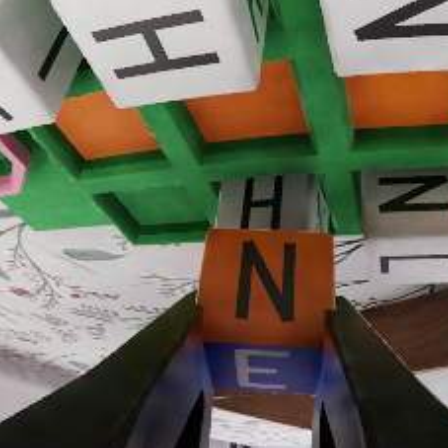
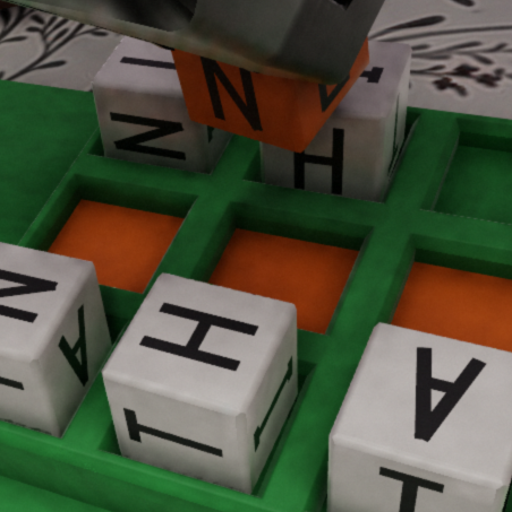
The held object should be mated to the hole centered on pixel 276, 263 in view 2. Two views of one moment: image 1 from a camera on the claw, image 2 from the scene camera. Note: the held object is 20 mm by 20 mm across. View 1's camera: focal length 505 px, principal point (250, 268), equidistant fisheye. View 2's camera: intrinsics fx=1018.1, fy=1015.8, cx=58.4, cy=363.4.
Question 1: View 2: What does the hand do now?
Swing the held object's back end 6° right and 7° away from the camera, pivoting on its leading end. Roll it 13° counterclockwise, as seen from its back end. Move the held object 0.9 mm left and 14.1 mm toward the camera. Then push it straight in.
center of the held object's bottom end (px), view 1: (269, 263)
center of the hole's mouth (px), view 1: (239, 119)
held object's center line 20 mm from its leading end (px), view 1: (262, 370)
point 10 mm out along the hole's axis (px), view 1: (233, 163)
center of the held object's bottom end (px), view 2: (278, 93)
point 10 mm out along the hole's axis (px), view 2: (275, 215)
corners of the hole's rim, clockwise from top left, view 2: (231, 201), (372, 226), (328, 333), (178, 300)
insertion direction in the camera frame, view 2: [0.18, 0.64, 0.75]
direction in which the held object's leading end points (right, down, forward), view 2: [0.30, 0.53, 0.79]
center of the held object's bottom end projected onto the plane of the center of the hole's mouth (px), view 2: (280, 202)
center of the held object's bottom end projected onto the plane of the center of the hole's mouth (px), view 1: (278, 163)
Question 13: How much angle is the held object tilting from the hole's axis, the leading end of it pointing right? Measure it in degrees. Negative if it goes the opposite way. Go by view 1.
-1
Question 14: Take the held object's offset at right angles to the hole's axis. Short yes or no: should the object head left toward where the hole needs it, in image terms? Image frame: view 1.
Yes
